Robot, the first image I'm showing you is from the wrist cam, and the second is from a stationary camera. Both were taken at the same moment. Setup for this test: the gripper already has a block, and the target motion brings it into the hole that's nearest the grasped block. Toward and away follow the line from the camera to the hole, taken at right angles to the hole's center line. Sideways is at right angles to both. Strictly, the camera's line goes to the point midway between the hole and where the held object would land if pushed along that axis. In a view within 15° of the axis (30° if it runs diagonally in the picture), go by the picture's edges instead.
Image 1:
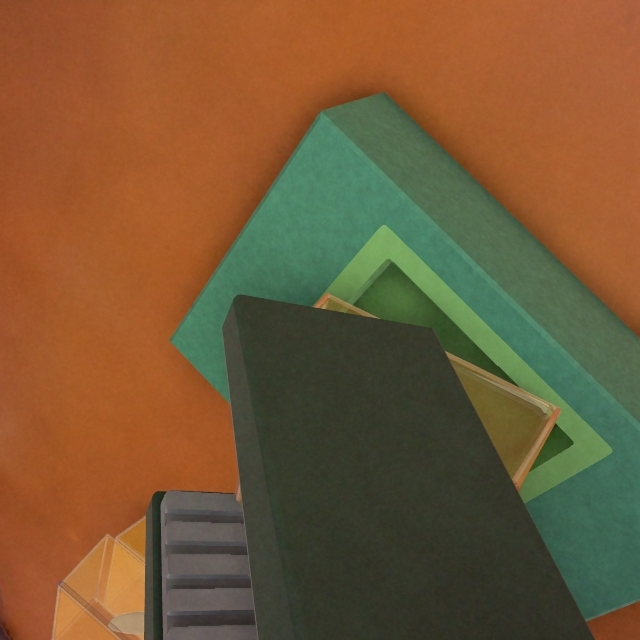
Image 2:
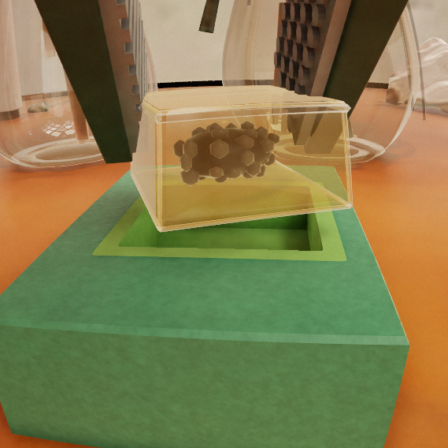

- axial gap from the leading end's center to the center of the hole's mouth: 4.4 mm
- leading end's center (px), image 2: (228, 188)
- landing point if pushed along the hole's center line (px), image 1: (416, 415)
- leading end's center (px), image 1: (403, 432)
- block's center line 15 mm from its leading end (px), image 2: (225, 99)
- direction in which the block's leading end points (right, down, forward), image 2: [0.06, 0.90, 0.44]
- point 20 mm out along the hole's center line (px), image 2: (224, 95)
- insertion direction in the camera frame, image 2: [0.06, 0.90, 0.44]
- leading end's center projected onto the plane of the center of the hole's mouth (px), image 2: (229, 213)
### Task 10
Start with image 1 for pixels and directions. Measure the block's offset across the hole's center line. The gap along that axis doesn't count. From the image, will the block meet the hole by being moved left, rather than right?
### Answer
Yes
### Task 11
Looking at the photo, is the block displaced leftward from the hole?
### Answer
No
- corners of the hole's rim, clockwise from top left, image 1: (388, 256), (575, 443), (423, 536), (274, 382)
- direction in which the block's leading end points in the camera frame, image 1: [0.49, -0.39, 0.77]
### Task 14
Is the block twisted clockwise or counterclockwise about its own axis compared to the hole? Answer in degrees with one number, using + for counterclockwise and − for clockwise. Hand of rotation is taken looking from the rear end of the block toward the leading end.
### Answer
+23
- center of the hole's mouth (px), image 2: (228, 211)
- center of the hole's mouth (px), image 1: (407, 409)
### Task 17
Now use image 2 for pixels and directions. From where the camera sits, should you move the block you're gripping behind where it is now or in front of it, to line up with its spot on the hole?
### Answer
Behind
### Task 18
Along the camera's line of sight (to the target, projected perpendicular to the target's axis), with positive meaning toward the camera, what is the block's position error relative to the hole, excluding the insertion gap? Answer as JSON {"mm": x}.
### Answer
{"mm": 1.5}
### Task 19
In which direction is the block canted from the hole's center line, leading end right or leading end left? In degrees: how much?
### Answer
0 deg
